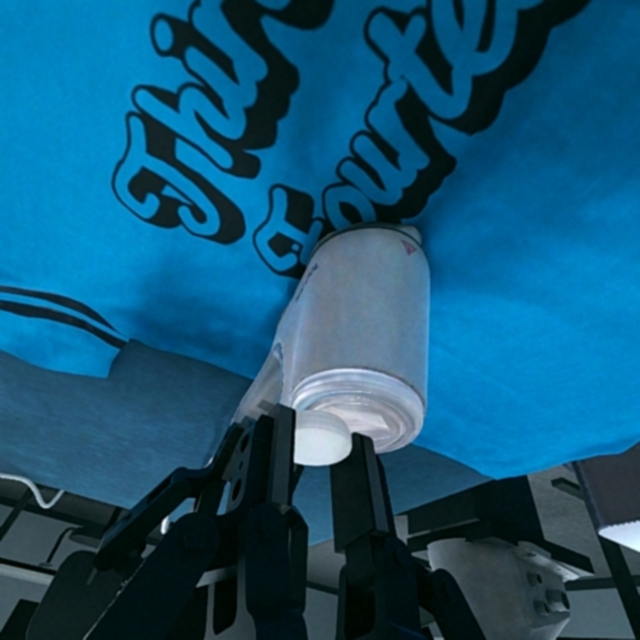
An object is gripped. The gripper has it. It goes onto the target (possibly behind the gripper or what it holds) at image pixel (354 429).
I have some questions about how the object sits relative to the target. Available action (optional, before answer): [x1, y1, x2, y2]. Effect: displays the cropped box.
[160, 230, 490, 560]
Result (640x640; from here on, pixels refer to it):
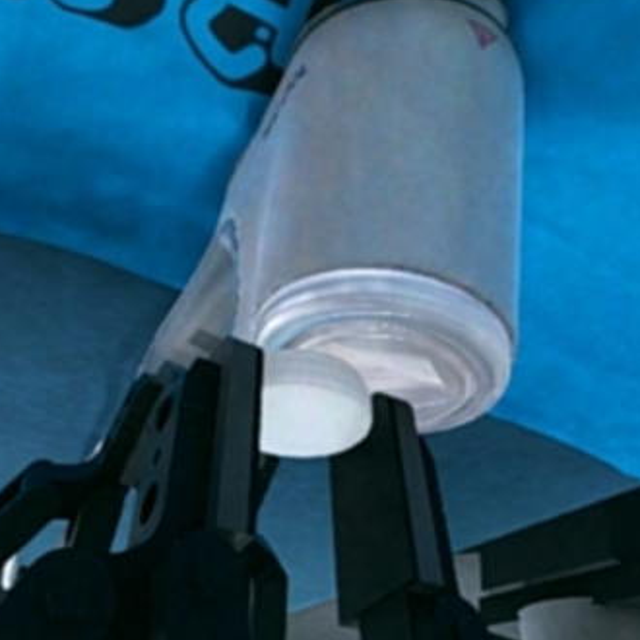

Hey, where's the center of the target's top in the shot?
(376, 386)

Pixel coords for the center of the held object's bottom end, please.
(298, 385)

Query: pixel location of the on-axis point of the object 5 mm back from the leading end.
(297, 407)

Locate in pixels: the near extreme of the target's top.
(386, 335)

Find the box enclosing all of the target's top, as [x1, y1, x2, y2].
[285, 334, 470, 429]

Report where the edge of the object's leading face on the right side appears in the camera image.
(364, 388)

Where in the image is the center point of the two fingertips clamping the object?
(298, 420)

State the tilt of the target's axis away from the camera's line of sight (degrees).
61.5°

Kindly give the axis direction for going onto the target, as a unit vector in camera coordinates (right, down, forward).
[0.14, -0.69, 0.71]

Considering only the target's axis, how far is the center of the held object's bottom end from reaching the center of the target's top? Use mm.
3.7 mm

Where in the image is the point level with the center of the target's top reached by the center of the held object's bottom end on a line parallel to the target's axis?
(301, 369)

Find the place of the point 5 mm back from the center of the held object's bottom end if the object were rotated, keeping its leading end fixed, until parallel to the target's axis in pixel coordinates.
(294, 408)

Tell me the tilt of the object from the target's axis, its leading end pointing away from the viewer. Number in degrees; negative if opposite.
2.3

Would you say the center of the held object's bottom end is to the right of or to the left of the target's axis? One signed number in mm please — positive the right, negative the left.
-16.2

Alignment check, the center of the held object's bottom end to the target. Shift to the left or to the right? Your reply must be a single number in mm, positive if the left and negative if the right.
-16.2

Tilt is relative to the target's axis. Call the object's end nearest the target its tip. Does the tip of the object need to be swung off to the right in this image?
Yes.

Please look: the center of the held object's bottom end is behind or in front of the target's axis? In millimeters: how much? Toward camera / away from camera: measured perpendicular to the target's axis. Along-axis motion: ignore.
in front, 2.5 mm
